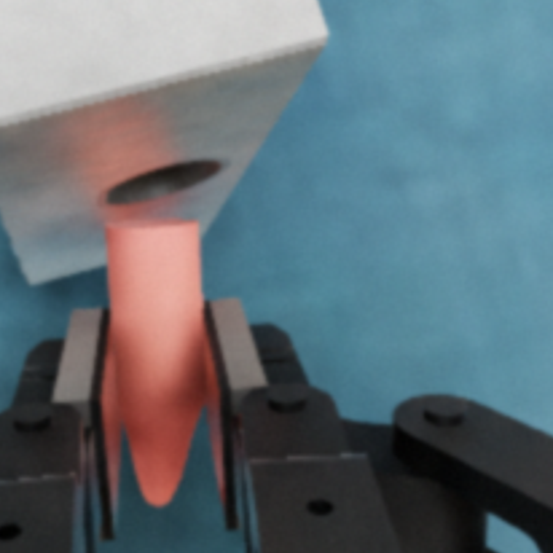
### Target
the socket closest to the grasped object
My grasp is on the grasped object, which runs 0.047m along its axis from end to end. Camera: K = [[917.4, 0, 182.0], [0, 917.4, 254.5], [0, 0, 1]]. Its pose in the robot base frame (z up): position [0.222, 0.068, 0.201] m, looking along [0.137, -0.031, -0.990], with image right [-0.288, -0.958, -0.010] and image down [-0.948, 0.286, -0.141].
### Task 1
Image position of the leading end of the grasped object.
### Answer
(150, 223)
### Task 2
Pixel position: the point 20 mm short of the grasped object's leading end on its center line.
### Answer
(156, 342)
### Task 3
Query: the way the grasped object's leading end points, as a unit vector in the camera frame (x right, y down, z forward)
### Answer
[-0.05, -0.99, -0.12]
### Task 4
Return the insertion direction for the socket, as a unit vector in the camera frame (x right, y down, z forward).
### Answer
[-0.29, -0.95, 0.14]
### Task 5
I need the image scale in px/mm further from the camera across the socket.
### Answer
1.5
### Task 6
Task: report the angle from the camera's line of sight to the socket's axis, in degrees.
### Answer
77.4
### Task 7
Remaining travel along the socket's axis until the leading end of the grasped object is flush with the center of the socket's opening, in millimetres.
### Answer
3.1 mm
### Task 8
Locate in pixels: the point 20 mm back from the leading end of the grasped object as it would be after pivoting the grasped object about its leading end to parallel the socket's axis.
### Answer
(185, 340)
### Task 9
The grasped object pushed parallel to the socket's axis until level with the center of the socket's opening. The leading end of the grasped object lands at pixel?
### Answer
(145, 205)
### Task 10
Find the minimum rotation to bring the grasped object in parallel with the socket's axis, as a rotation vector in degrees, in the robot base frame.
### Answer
[0, 15, 14]
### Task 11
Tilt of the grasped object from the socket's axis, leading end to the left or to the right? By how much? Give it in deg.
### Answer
13.9 degrees right
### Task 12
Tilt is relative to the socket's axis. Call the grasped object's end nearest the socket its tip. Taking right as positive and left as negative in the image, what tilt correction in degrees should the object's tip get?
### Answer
-13.9°
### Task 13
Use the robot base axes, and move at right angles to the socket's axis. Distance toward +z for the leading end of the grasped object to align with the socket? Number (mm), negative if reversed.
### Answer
12.8
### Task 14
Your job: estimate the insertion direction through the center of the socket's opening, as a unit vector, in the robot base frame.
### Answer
[1.00, 0.00, 0.00]
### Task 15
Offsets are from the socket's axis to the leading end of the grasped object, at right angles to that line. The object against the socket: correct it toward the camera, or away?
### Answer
toward the camera
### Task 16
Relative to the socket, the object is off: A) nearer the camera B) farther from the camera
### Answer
B
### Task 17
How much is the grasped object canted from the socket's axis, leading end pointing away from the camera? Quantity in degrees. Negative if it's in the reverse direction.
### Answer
-15.4
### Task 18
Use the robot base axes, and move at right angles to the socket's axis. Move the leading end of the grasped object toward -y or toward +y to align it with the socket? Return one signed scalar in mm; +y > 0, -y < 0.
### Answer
-3.3
